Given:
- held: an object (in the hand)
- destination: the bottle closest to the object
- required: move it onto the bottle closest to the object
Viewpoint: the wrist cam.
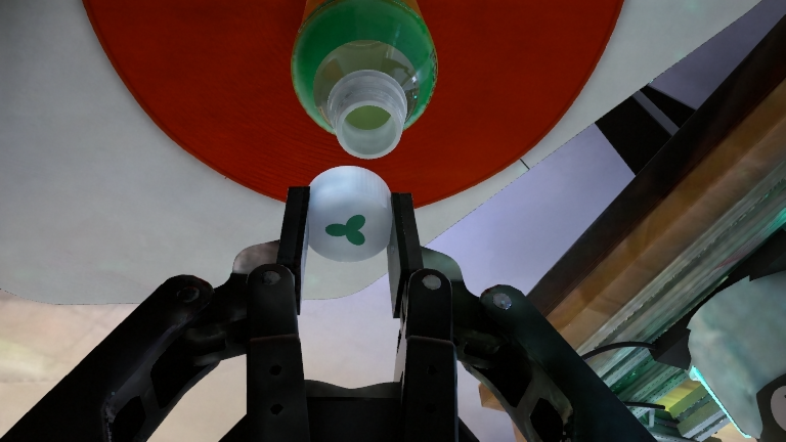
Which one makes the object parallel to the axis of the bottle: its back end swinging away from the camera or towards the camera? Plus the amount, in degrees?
0 deg
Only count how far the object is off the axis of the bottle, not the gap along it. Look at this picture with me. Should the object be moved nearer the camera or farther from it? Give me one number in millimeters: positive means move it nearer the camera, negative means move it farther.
+12.0 mm
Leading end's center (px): [348, 201]
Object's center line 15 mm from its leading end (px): [348, 228]
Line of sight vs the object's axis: 36 deg
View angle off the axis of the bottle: 28 deg
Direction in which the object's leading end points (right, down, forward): [-0.07, -0.61, 0.79]
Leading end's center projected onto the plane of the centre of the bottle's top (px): [348, 158]
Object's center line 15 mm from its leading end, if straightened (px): [348, 228]
